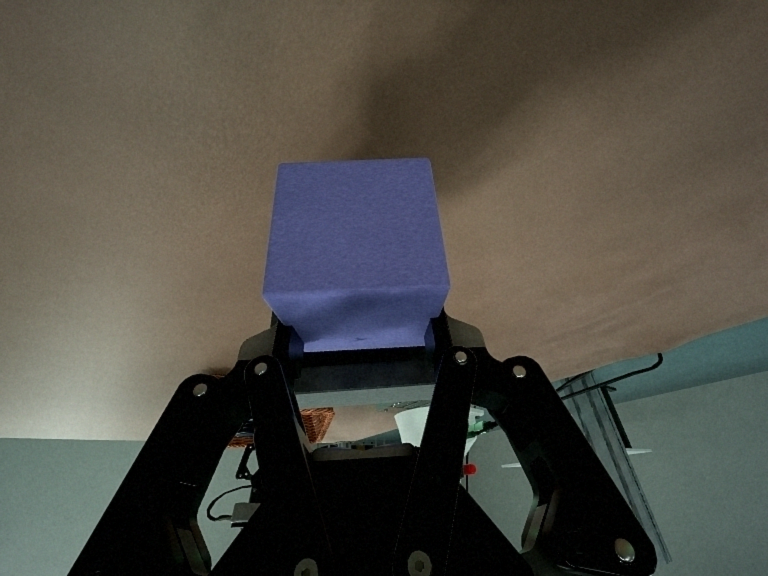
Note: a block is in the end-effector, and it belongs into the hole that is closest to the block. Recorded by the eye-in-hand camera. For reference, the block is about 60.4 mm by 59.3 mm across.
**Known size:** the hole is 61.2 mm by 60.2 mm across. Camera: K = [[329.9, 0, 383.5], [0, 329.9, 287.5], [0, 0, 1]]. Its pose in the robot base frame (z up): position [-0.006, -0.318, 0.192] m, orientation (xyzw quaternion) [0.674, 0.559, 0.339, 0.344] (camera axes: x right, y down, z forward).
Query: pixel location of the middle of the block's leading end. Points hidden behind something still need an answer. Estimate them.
(364, 294)
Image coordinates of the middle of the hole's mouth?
(350, 310)
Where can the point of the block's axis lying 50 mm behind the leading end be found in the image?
(357, 238)
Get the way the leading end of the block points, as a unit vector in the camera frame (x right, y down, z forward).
[0.00, 0.45, 0.89]
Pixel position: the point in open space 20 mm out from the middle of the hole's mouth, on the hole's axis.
(346, 290)
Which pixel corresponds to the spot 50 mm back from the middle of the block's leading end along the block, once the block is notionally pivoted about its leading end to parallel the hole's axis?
(355, 228)
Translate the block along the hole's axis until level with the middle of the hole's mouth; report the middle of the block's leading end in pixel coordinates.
(365, 303)
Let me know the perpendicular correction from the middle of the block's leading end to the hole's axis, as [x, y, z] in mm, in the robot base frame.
[-1.0, -8.2, 3.5]
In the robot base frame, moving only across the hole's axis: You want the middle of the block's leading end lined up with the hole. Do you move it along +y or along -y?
-y
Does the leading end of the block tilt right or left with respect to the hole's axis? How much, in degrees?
0°
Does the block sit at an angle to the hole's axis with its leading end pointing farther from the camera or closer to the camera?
Farther
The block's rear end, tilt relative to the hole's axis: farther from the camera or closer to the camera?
Closer
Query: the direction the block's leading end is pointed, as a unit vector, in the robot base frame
[0.99, -0.14, -0.10]
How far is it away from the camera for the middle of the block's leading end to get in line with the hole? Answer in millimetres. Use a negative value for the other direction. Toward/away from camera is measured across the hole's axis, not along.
-2.4
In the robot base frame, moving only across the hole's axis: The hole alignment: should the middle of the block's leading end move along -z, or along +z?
+z
